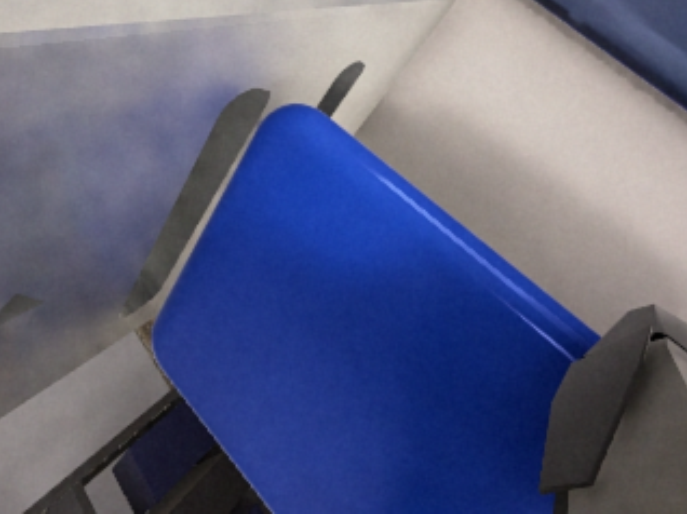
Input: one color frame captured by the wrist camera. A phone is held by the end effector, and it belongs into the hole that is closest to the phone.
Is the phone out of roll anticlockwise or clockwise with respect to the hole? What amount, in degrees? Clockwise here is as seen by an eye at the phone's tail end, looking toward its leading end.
7° clockwise

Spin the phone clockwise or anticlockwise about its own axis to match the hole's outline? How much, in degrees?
7° anticlockwise

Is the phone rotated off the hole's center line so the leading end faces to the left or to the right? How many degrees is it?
6° left

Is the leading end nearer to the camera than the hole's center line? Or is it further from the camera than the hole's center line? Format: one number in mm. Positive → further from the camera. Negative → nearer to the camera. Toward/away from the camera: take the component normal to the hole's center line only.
0

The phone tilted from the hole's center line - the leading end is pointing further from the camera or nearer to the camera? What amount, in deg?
2° further

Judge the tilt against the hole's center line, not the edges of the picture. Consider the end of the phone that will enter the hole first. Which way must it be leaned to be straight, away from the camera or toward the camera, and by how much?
Toward the camera, 2°

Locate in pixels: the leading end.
(204, 231)

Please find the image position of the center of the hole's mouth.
(182, 225)

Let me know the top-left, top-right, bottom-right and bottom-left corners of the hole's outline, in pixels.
(229, 95), (279, 82), (155, 298), (114, 324)

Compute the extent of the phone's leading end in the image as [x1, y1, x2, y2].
[143, 99, 284, 333]

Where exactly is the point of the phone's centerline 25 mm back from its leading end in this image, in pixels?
(291, 323)

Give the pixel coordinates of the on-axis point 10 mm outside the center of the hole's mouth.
(209, 263)

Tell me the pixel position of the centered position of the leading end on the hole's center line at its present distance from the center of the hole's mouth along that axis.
(193, 240)

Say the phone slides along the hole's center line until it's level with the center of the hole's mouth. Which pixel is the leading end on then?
(193, 216)
